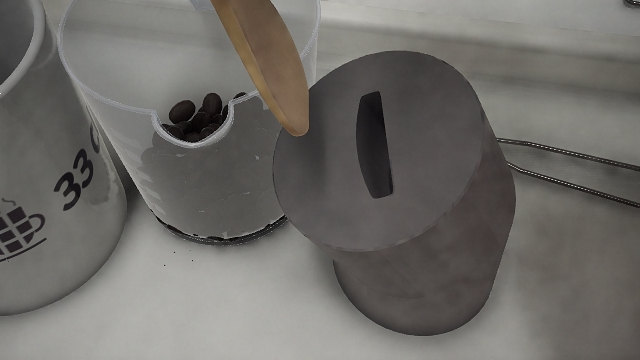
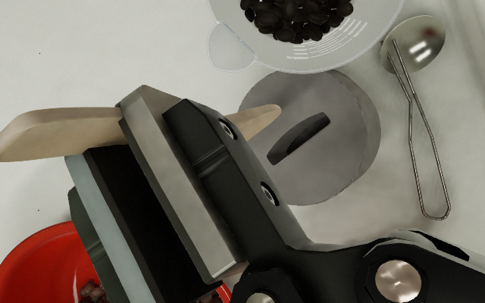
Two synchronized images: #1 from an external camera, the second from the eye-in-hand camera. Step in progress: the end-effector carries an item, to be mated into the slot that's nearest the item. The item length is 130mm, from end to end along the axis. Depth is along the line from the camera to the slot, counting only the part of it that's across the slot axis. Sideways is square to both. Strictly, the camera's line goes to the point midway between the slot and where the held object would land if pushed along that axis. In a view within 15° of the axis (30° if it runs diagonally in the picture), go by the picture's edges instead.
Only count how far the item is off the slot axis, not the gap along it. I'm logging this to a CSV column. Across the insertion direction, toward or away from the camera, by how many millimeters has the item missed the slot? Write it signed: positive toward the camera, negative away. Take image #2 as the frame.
-6.5
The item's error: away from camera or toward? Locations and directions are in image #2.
Away from the camera.
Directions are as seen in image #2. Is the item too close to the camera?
No.
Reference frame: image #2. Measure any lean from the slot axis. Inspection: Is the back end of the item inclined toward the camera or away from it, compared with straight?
The back end is inclined 7.1° toward the camera.
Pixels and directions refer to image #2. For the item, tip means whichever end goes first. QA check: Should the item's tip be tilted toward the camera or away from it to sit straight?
The tip should be tilted 7.1° toward the camera.
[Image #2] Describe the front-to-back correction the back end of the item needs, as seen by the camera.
Leaning away from the camera
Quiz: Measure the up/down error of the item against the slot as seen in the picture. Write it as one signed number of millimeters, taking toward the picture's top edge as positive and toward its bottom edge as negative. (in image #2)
+5.6 mm
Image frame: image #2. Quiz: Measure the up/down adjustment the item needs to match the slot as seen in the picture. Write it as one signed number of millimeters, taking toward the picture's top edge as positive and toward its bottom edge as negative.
-5.6 mm
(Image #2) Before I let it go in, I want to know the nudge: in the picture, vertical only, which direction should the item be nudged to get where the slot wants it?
Down
